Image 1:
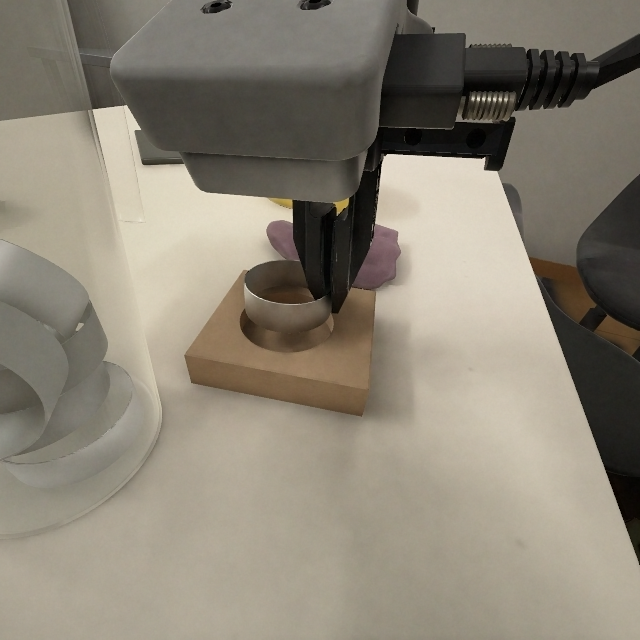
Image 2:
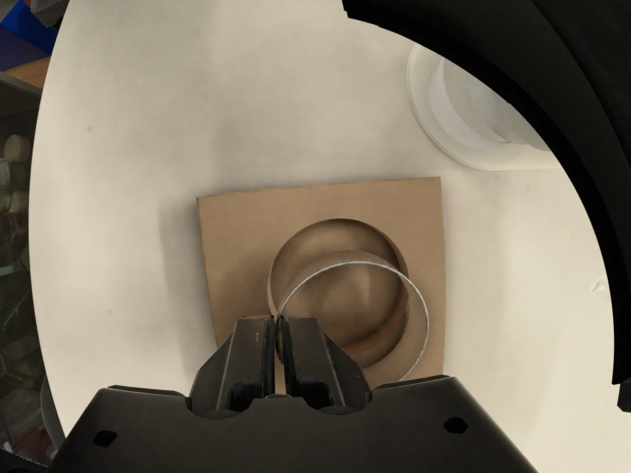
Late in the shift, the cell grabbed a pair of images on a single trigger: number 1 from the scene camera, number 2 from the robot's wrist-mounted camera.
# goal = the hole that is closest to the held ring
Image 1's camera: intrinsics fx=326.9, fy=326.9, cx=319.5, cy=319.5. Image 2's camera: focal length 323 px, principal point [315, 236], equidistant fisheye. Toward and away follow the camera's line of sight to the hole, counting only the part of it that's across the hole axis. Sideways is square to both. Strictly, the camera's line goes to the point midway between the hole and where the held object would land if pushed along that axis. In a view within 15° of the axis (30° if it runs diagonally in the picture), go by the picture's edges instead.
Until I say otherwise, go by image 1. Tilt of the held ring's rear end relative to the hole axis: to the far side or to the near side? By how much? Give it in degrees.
Far side, 3 deg
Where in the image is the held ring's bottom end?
[288, 306]
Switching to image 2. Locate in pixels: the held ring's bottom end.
[346, 316]
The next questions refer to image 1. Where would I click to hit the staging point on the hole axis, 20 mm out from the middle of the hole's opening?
[288, 288]
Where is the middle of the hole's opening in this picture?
[287, 319]
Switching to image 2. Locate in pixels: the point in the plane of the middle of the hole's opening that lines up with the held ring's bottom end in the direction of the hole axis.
[345, 315]
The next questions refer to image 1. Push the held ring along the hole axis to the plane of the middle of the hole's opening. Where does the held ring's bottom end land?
[288, 309]
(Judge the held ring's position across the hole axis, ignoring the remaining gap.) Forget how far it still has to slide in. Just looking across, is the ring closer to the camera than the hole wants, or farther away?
farther away
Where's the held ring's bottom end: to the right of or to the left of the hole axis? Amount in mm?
Right, 1 mm
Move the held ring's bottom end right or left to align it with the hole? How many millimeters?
Left, 1 mm
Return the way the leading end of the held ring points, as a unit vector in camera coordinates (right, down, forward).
[-0.08, 0.80, 0.59]
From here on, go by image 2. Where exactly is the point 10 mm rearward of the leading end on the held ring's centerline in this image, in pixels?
[350, 328]
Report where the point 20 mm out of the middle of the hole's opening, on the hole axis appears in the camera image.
[347, 308]
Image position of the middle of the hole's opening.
[339, 291]
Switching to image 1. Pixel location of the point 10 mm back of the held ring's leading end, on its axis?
[289, 291]
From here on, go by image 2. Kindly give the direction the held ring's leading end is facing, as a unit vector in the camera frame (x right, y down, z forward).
[-0.05, -0.14, 0.99]
